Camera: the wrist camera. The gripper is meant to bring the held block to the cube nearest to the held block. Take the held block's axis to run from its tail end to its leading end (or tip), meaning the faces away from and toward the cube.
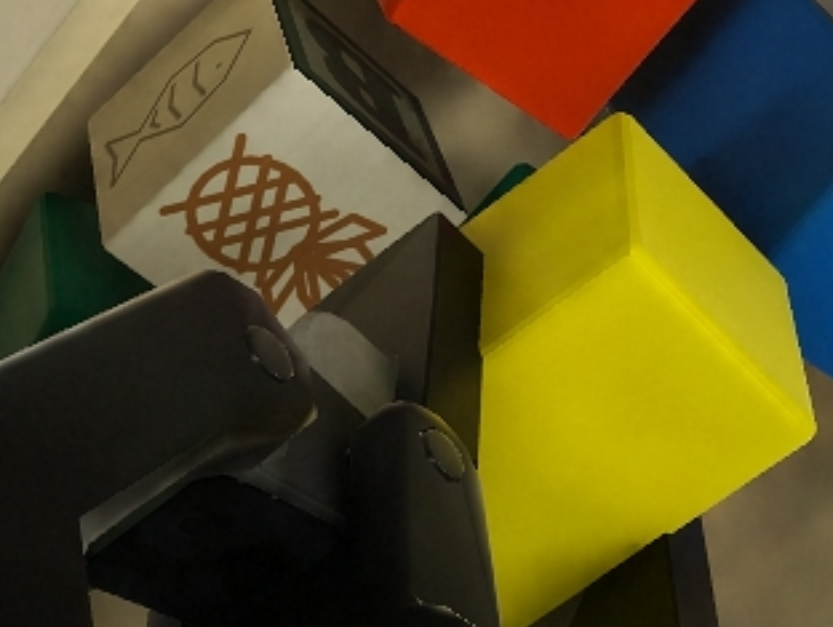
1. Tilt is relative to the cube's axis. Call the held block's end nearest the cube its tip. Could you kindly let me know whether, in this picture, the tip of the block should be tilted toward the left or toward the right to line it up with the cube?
The tip should be tilted toward the left.
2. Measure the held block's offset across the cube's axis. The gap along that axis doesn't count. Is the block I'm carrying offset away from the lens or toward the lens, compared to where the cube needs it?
It's offset away from the lens.
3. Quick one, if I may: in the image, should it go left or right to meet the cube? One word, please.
left
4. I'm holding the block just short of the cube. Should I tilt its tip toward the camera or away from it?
Toward the camera.
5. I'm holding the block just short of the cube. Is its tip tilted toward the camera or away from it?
Away from the camera.
